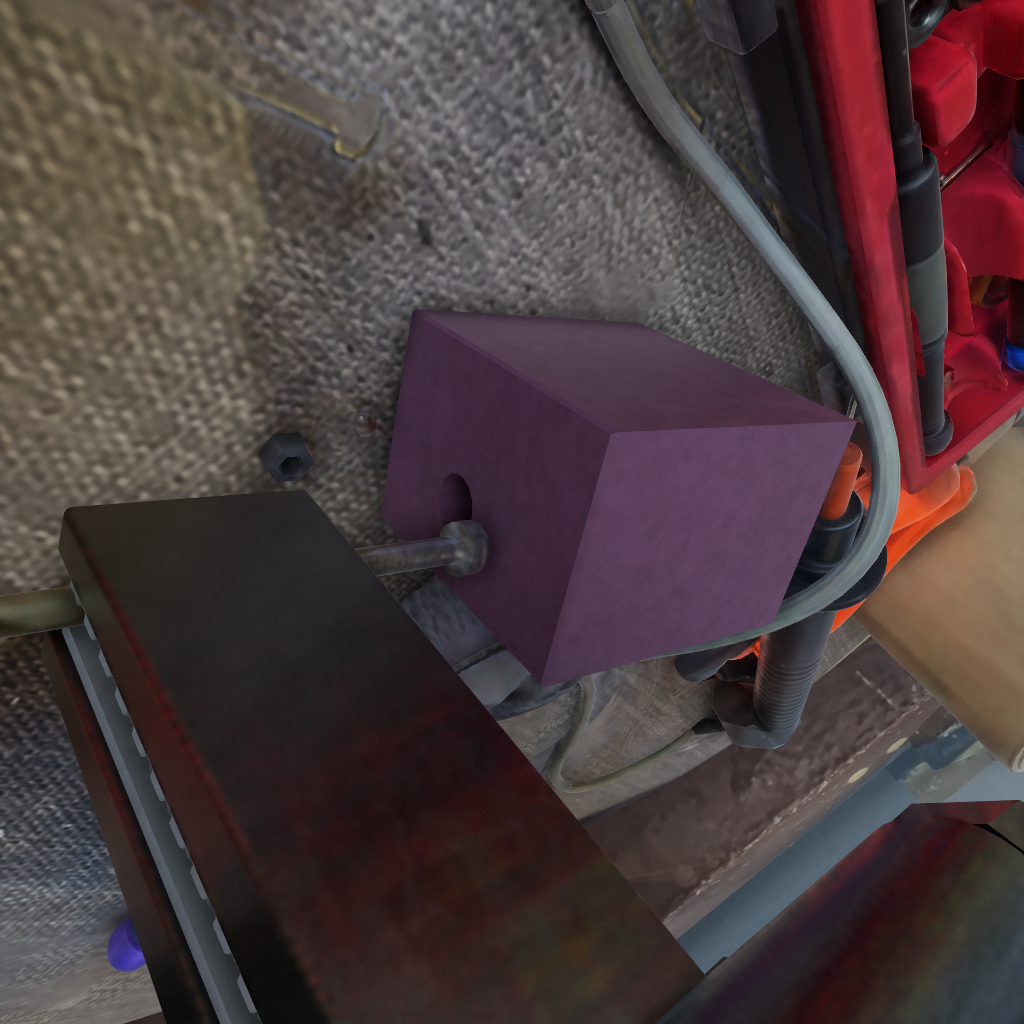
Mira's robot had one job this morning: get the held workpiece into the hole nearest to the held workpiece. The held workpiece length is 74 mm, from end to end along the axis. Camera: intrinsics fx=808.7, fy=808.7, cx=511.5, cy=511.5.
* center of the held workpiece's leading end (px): (476, 546)
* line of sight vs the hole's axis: 58°
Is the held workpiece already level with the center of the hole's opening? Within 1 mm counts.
yes
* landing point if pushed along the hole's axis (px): (480, 545)
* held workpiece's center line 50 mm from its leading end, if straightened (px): (38, 607)
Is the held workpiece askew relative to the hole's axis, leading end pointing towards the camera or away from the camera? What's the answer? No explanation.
away
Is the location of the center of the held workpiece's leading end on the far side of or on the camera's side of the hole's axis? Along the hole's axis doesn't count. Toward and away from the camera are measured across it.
camera's side
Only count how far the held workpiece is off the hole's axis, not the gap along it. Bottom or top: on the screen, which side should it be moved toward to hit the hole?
top
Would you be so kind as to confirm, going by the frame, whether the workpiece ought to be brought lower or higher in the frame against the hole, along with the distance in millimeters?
Higher, 6 mm
